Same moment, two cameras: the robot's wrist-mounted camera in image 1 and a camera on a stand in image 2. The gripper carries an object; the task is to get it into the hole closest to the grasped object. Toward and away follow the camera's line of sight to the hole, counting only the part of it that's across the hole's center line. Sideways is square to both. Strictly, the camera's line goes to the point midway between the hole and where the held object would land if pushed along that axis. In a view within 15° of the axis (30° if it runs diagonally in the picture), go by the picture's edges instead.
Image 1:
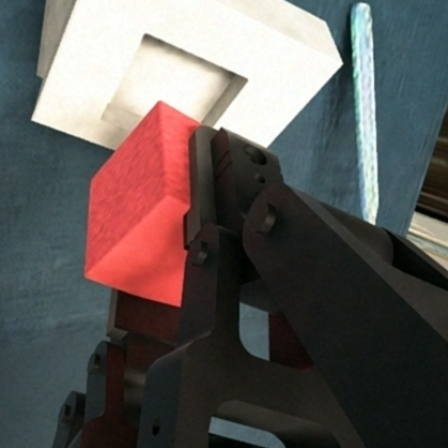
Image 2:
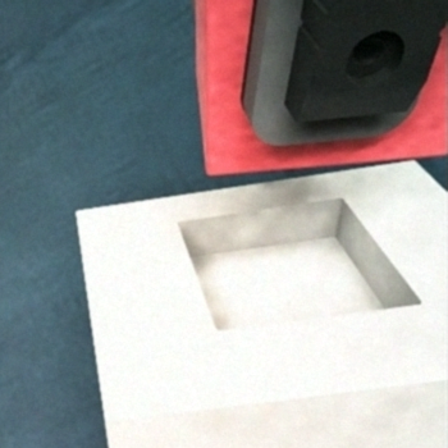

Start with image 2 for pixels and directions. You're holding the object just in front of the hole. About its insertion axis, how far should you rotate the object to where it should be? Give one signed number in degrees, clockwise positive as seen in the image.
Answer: -10°
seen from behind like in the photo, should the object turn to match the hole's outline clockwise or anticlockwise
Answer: anticlockwise
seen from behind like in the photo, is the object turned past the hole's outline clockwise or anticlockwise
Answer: clockwise
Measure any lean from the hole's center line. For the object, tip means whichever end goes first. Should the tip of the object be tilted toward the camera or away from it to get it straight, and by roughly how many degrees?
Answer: Toward the camera, 4°
